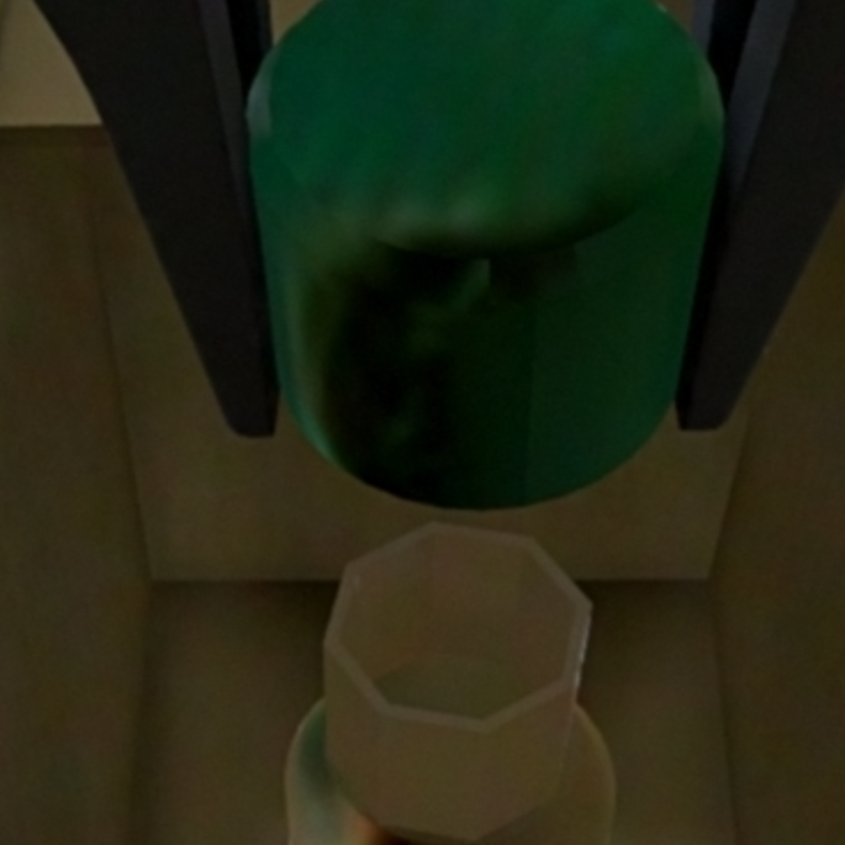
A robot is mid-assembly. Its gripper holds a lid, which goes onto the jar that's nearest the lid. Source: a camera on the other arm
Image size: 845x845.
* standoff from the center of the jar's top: 36.8 mm
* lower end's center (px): [477, 344]
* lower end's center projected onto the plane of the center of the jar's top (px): [455, 652]
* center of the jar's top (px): [457, 622]
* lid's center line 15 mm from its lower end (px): [484, 191]
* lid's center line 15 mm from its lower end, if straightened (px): [489, 171]

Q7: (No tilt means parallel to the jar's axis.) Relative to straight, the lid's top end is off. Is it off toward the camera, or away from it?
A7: toward

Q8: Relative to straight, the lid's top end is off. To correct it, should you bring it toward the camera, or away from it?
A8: away

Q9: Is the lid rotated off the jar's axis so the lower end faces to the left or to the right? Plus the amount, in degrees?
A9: 1° right

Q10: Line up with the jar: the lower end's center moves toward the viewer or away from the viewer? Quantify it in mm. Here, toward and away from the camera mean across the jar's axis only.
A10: 3.8 mm away

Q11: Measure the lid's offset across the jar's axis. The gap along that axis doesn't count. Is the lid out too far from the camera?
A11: No
